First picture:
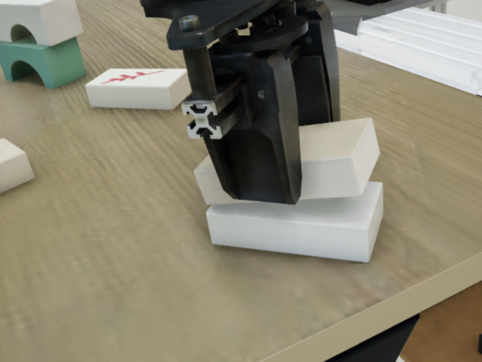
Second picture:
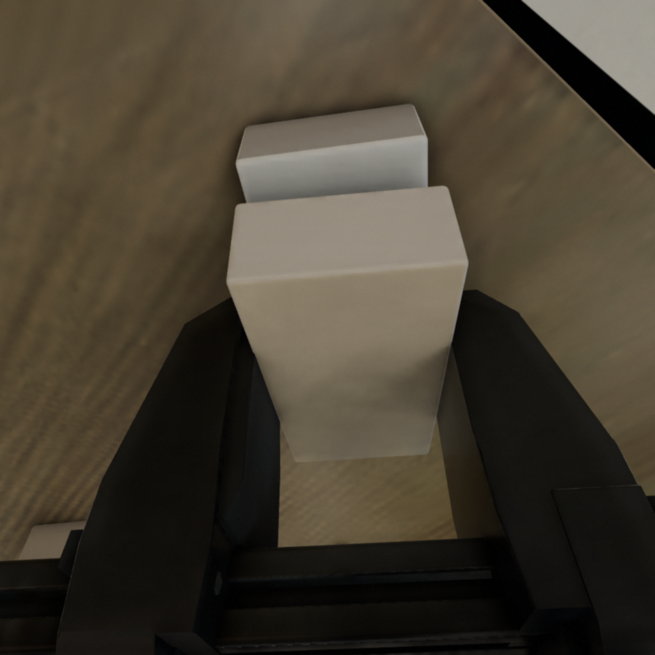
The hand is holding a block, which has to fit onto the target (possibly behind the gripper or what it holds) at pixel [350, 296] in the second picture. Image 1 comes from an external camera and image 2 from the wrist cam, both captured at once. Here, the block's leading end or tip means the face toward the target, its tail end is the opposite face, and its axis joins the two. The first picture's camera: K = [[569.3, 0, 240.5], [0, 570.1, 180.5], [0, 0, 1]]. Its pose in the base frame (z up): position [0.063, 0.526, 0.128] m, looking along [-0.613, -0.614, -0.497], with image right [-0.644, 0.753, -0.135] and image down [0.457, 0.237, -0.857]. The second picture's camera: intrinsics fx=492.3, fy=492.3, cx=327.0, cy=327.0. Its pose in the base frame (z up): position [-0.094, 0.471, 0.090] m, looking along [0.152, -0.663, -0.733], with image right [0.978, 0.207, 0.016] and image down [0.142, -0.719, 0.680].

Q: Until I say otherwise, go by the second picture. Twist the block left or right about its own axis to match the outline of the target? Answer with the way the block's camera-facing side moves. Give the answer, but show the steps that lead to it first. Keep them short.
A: Across its leading end, its midline runs from [272, 328] to [430, 316]
Matched to the target, that would run from [272, 330] to [430, 314]
So it's rolled about 3° right
So: Left

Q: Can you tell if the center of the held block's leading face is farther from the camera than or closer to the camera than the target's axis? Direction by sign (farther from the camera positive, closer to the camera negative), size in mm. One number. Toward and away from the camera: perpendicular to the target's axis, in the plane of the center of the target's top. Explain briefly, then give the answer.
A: The second picture: leading end at [350, 322], target at [350, 296]
The first picture: leading end at [291, 180], target at [294, 196]
Let g be the gap along the axis, d the offset away from the second picture's camera, and s the offset to the right in the second picture
s ≈ -0.3 mm
In the second picture it looks 4.8 mm out along the axis: 0.64 g + 0.77 d = 4.8
In the first picture it looks -0.4 mm across the axis (right is positive): -0.93 d - 0.37 s = -0.4
Solving: g = 6.8 mm, d = 0.5 mm
So: 0.5

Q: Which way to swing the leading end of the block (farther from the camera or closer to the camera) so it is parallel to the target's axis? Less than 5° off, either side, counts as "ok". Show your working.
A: If it were straight, the block would be seen about 42° from end-on
It's seen about 53° from end-on
Its tail end leans 53 - 42 = 11° farther from the camera, so its leading end points closer to the camera
So: Farther

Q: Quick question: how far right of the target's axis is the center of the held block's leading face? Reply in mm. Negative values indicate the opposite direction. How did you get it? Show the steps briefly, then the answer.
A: Leading end at [350, 322], target at [350, 296]
Gap along the axis ≈ 7.0 mm
Pushed straight on, it lands at [348, 298]
Its miss has a component of 1.3 px left
Scale that way ≈ 5.11 px/mm
Offset = 1.3 / 5.11 = 0.3 mm
So: -0.3
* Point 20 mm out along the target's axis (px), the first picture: [289, 149]
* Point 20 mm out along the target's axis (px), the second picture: [355, 373]
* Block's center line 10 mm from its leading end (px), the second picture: [353, 368]
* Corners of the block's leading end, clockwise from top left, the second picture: [234, 201], [448, 182], [419, 394], [294, 403]
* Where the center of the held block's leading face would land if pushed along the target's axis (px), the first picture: [293, 196]

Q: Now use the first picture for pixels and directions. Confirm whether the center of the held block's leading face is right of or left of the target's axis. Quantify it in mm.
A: Left, 0.4 mm
